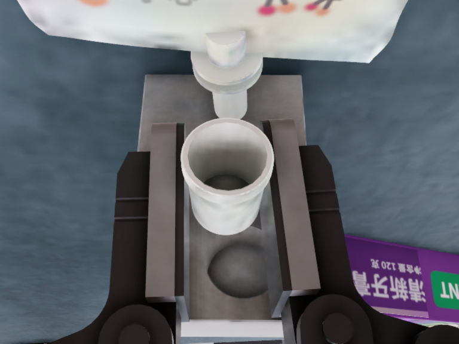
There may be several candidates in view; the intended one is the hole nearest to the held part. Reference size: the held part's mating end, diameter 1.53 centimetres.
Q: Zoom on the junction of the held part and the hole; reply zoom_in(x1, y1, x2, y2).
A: zoom_in(70, 84, 330, 344)
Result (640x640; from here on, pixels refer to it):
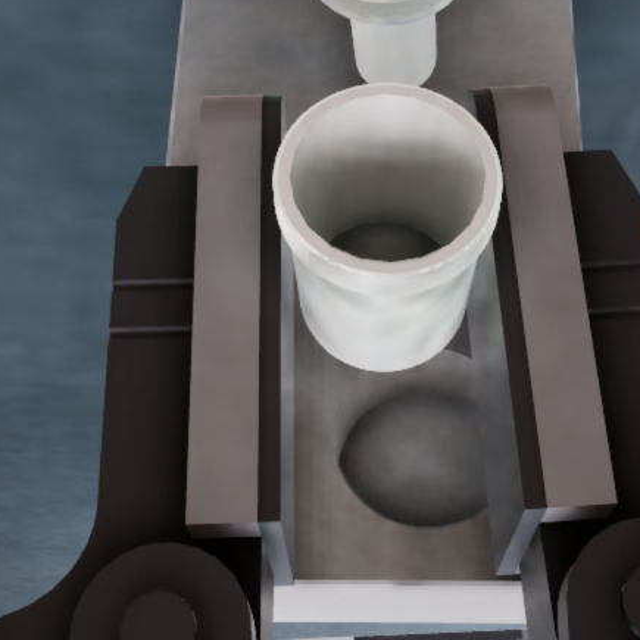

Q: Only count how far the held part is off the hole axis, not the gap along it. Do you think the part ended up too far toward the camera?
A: No

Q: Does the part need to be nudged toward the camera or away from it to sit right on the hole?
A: Toward it

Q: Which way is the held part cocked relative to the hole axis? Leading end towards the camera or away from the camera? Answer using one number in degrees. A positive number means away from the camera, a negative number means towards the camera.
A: -1

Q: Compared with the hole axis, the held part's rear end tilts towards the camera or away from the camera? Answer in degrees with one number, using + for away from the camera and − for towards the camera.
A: 1

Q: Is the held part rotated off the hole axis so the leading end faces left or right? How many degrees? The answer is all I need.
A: 1° left
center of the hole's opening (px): (426, 434)
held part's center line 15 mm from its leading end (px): (386, 219)
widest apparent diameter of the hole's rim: 188 px
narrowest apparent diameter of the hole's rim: 179 px
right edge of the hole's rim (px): (520, 436)
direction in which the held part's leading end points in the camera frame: [-0.02, 0.49, 0.87]
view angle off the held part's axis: 26°
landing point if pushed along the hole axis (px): (384, 384)
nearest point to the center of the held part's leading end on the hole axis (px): (431, 357)
